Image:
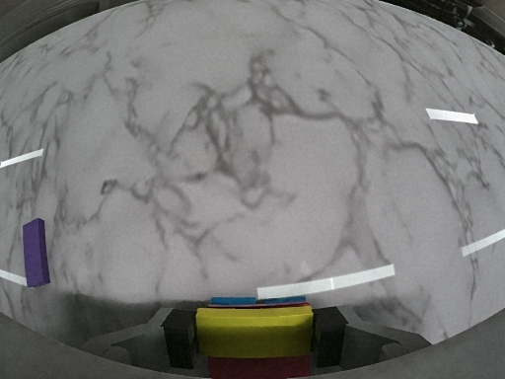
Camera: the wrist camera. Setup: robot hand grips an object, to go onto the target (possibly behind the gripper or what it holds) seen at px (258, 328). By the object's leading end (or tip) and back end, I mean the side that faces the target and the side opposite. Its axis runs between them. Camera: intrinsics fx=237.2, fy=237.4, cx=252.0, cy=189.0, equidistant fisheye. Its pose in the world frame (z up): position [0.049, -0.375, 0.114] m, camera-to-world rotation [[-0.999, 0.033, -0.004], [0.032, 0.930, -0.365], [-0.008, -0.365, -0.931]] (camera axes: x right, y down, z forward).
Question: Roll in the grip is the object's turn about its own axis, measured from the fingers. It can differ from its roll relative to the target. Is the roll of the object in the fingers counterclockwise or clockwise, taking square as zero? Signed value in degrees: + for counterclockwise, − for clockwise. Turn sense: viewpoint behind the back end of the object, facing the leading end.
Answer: 0
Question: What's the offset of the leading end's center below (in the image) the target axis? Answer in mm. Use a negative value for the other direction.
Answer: -0.6
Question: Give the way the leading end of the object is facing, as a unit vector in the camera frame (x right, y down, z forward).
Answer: [0.01, 0.03, 1.00]
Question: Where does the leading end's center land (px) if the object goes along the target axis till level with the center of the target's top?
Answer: [254, 327]
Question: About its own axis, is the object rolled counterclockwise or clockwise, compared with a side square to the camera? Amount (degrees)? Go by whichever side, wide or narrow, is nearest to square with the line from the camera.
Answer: Counterclockwise, 1°
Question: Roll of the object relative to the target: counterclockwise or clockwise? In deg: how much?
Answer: Clockwise, 1°
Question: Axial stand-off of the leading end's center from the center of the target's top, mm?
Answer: Hard to tell when looking along the axis: probably 0 to 7 mm. A side view would help.
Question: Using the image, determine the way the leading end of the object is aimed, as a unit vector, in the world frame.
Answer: [-0.01, -0.34, -0.94]
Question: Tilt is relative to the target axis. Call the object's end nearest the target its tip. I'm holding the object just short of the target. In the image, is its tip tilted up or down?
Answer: Up
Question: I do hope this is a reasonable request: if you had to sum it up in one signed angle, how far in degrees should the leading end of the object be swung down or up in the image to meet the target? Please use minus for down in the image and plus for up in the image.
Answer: -20°
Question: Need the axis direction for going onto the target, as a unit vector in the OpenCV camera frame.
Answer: [0.01, 0.37, 0.93]
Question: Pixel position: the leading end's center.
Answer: [254, 329]
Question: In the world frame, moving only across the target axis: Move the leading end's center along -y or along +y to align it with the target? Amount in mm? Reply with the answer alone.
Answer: +y, 0.6 mm
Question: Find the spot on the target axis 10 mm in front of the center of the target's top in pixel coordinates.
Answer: [259, 333]
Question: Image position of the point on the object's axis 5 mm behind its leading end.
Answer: [254, 336]
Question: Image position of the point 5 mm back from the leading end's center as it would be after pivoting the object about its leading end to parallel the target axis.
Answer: [254, 332]
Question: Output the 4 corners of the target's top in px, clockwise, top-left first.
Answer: [205, 305], [310, 301], [311, 345], [207, 349]
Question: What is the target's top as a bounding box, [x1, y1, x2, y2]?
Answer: [205, 301, 311, 349]
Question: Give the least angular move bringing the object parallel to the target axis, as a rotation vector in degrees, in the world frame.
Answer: [20, -1, 0]
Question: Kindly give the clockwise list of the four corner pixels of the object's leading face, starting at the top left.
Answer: [197, 307], [310, 305], [308, 345], [202, 346]
